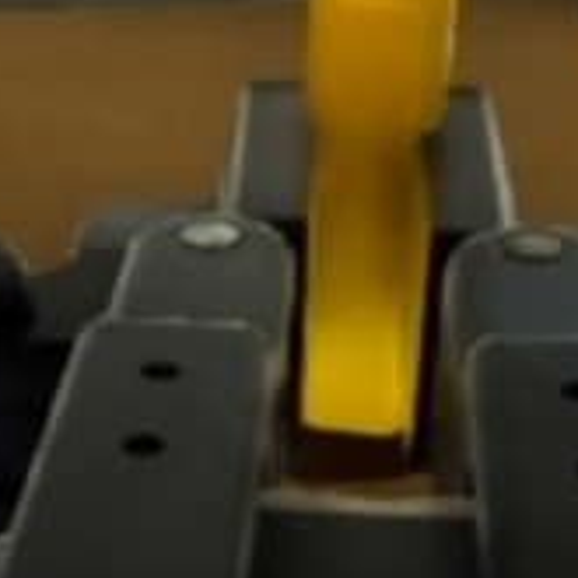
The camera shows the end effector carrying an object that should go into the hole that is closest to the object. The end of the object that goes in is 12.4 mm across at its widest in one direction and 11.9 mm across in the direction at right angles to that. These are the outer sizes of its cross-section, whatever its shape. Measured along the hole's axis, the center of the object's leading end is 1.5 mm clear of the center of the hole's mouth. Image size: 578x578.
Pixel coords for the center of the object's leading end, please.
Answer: (354, 402)
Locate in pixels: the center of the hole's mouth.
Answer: (348, 433)
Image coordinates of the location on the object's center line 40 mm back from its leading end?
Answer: (377, 70)
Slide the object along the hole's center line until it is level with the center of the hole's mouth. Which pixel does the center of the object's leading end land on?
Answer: (354, 413)
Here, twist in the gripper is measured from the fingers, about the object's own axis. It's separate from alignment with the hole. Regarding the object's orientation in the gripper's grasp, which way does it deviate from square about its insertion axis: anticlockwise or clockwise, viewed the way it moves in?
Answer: Clockwise
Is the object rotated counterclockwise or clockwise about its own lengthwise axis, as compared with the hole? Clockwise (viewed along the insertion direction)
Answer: Clockwise
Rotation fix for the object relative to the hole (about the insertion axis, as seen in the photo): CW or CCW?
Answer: CCW
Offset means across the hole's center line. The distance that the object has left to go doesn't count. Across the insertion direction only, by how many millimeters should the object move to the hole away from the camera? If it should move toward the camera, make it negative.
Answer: -3 mm
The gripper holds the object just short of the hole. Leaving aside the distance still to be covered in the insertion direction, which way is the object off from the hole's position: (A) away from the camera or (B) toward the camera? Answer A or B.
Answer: A
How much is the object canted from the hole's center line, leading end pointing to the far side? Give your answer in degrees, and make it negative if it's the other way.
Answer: 1.4
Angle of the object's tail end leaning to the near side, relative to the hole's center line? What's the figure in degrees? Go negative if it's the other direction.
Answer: 1.4
